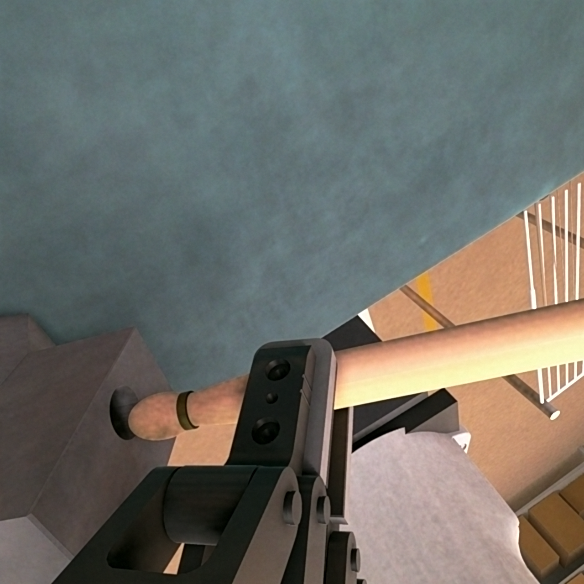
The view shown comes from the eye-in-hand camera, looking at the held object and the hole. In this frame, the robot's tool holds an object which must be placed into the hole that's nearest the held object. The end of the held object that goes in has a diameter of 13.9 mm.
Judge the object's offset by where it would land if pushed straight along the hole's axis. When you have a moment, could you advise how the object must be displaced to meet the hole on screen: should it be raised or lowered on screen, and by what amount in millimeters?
Raised, 3.3 mm

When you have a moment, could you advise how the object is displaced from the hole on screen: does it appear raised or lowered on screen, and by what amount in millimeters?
Lowered, 3.3 mm
